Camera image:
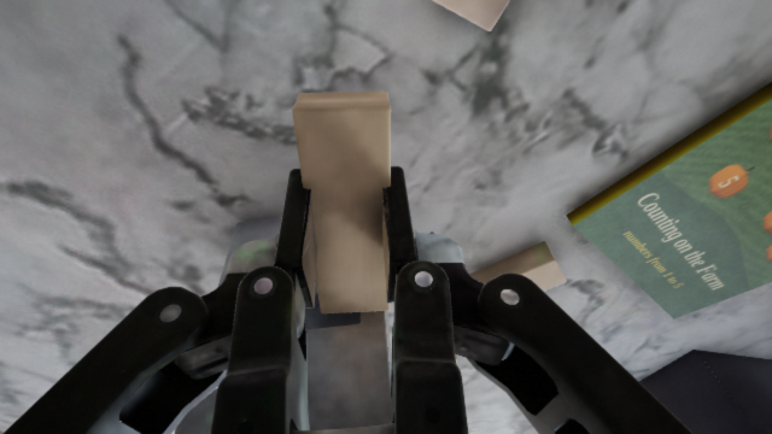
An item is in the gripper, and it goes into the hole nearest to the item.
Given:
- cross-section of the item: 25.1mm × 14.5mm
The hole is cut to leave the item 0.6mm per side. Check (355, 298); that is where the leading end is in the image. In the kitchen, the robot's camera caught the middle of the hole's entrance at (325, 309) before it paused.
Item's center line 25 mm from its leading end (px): (352, 246)
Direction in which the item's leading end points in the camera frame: [0.00, 0.83, 0.56]
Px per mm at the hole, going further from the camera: 2.2
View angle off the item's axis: 44.1°
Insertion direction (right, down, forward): [0.08, 0.72, 0.69]
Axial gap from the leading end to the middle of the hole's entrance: 4.6 mm
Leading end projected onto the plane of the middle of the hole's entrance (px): (357, 305)

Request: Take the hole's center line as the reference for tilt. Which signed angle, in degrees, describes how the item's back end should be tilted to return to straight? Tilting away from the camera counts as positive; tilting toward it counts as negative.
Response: -7.5°

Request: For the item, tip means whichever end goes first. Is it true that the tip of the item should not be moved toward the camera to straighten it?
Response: Yes

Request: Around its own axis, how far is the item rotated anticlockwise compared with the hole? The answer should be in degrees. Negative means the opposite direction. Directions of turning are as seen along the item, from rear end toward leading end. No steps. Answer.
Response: -0.4

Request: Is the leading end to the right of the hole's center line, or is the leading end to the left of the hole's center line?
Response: Right

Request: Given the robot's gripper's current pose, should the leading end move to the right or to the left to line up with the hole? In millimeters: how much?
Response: 11.9 mm left
